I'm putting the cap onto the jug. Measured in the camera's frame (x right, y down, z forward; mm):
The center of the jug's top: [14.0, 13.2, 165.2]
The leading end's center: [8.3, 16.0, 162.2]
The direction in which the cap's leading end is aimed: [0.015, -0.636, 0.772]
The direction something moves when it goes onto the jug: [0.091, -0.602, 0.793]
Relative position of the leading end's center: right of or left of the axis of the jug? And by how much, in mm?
left, 5.3 mm
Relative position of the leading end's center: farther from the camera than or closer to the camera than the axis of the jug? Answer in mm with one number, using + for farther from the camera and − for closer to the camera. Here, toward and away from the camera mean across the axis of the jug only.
0.4
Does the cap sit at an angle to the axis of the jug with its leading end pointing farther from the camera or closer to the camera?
closer
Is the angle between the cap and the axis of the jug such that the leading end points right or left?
left
